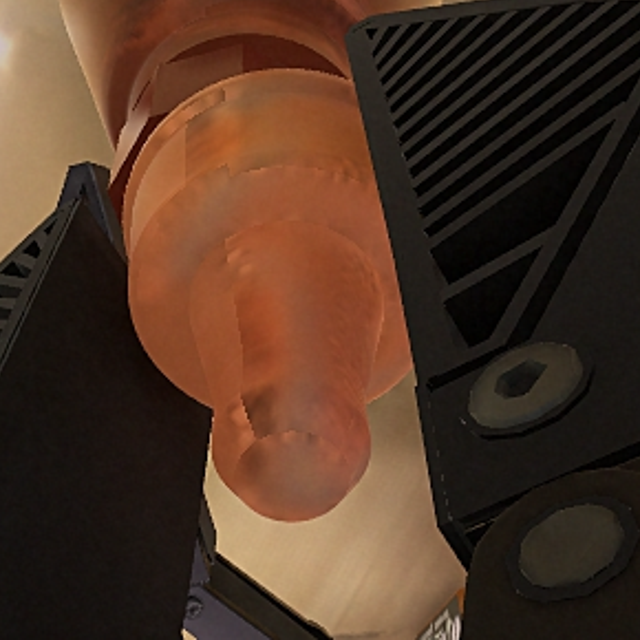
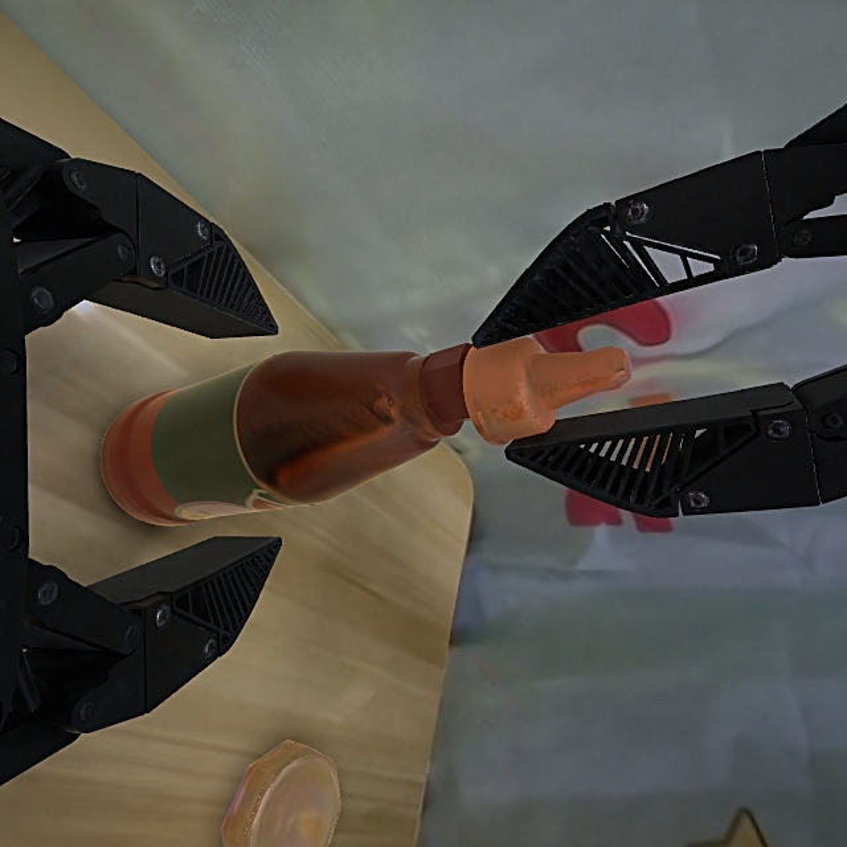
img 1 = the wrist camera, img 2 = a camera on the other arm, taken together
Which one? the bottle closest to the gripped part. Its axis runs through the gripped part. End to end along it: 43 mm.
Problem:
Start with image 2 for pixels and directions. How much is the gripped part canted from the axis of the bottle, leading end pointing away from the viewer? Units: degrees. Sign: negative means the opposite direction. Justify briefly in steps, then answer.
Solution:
Leading end at (488, 395)
30 mm back along its center line: (583, 375)
If it were straight, that would be at (582, 373)
The difference has a component of 0.8 px away from the viewer
At about 1.09 px/mm, that's 0.8 / 1.09 = 0.7 mm
Its tail end leans asin(0.7 / 30) = 1° that way, so its leading end points toward the viewer
Answer: -1

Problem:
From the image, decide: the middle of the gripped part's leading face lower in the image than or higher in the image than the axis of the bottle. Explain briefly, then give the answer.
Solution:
Leading end at (488, 395), bottle at (479, 379)
Gap along the axis ≈ 2.8 mm
Pushed straight on, it lands at (480, 396)
Its miss has a component of 16.7 px toward the bottom of the picture
Scale that way ≈ 3.15 px/mm
Offset = 16.7 / 3.15 = 5.3 mm
Answer: lower

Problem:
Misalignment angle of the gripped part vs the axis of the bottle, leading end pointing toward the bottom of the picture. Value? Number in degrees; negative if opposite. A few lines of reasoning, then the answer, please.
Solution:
Leading end at (488, 395)
30 mm back along its center line: (583, 375)
If it were straight, that would be at (582, 373)
The difference has a component of 1.7 px toward the bottom of the picture
At about 3.58 px/mm, that's 1.7 / 3.58 = 0.5 mm
Its tail end leans asin(0.5 / 30) = 1° that way, so its leading end points toward the top of the picture
Answer: -1

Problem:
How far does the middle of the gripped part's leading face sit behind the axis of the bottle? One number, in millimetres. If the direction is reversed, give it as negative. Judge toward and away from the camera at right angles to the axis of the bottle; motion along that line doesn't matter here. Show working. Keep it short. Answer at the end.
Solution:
Image 2: leading end at (488, 395), bottle at (479, 379)
Image 1: leading end at (282, 215), bottle at (227, 203)
Let g be the gap along the axis, d the offset away from image 2's camera, and s the offset downward in image 2
s ≈ 5.3 mm
In image 2 it looks 1.4 mm out along the axis: 0.89 g + 0.46 d - 0.01 s = 1.4
In image 1 it looks 1.0 mm out along the axis: 0.47 g - 0.79 d - 0.39 s = 1.0
Solving: g = 2.8 mm, d = -2.2 mm
Answer: -2.2
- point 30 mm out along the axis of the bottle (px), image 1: (220, 374)
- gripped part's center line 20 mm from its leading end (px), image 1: (288, 319)
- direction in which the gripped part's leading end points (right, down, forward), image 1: [0.04, -0.47, 0.88]
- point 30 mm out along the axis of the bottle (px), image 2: (570, 357)
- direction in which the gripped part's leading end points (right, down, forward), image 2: [-0.82, 0.16, 0.55]
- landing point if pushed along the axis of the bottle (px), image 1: (282, 202)
